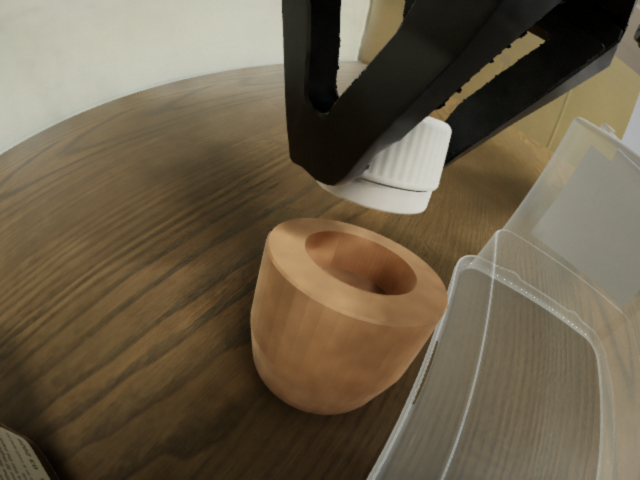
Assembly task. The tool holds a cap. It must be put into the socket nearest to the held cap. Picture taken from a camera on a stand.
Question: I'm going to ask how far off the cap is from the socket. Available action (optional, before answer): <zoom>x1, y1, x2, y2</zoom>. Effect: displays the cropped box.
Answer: <zoom>260, 120, 480, 340</zoom>
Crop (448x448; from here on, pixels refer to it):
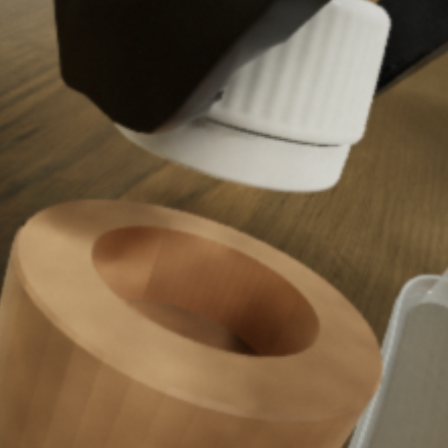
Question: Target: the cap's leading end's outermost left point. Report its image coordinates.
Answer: (117, 110)
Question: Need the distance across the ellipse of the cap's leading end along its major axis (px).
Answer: 234 px
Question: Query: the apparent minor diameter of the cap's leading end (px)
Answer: 67 px
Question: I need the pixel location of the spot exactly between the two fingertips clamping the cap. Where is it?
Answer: (217, 107)
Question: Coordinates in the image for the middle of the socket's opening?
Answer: (209, 282)
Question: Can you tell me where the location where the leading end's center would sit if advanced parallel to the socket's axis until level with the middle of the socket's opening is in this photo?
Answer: (182, 264)
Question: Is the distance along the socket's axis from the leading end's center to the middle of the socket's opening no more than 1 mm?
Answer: no
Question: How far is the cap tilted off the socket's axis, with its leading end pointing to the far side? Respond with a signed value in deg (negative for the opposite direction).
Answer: 7
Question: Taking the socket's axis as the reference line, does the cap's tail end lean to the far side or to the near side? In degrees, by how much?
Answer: near side, 7°
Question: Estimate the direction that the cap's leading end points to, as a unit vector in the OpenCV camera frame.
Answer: [-0.19, 0.85, 0.48]
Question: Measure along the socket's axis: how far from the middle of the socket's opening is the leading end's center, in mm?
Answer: 18 mm
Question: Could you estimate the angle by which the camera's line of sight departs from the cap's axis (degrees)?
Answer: 74°
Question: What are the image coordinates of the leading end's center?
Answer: (227, 141)
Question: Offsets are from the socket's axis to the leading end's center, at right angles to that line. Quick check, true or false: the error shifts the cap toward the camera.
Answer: False
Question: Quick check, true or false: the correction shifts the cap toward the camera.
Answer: True
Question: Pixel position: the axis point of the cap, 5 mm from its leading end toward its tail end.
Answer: (237, 104)
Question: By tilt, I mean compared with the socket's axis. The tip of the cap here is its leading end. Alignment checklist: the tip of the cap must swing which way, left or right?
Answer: left
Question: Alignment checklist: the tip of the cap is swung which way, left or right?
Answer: right
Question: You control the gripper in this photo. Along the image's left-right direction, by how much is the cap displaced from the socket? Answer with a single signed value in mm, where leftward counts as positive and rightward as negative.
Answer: +4 mm
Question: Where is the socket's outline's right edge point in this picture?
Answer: (319, 325)
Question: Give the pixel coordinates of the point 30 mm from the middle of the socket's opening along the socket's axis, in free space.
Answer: (293, 59)
